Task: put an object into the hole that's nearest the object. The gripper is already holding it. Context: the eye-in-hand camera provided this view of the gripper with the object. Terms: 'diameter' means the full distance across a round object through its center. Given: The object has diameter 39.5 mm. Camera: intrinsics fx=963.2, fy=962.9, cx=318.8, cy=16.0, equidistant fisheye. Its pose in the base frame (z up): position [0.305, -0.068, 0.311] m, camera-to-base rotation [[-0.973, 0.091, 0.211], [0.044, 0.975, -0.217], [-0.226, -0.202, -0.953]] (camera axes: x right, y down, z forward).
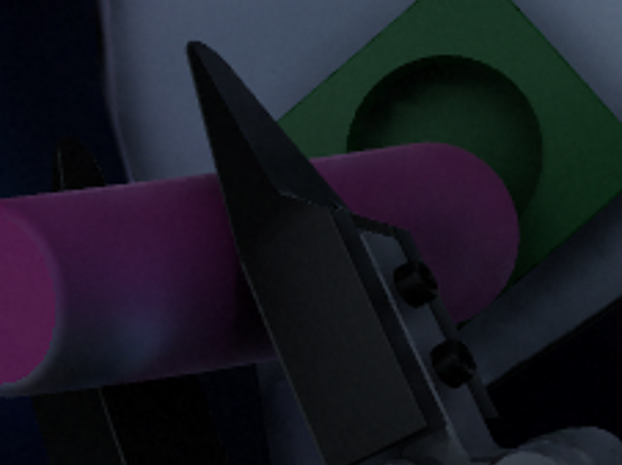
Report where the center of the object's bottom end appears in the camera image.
(427, 235)
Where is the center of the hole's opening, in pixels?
(443, 153)
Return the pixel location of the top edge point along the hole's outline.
(441, 54)
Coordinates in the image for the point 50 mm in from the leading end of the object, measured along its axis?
(329, 253)
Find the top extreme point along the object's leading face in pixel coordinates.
(425, 141)
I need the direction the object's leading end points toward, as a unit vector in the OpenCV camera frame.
[0.42, 0.15, 0.89]
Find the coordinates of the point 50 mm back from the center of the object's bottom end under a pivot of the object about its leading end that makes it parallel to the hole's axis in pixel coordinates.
(391, 241)
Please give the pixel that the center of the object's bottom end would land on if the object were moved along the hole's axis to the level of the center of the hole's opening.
(432, 234)
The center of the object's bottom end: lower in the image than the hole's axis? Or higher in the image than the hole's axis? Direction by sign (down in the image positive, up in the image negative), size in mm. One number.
17.9
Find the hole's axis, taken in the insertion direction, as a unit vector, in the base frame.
[0.00, 0.00, -1.00]
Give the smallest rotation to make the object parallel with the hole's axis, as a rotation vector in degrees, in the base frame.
[2, -12, 0]
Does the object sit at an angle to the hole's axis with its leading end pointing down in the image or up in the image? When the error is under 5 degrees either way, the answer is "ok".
ok
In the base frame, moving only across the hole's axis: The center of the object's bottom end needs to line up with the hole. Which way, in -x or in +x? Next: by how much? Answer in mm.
-x, 3.5 mm
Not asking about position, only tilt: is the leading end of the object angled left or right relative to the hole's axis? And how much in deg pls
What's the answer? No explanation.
Right, 12 degrees
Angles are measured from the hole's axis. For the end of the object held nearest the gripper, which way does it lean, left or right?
left
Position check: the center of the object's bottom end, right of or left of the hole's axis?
Left
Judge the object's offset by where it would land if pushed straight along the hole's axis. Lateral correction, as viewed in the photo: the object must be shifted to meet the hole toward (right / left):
Right
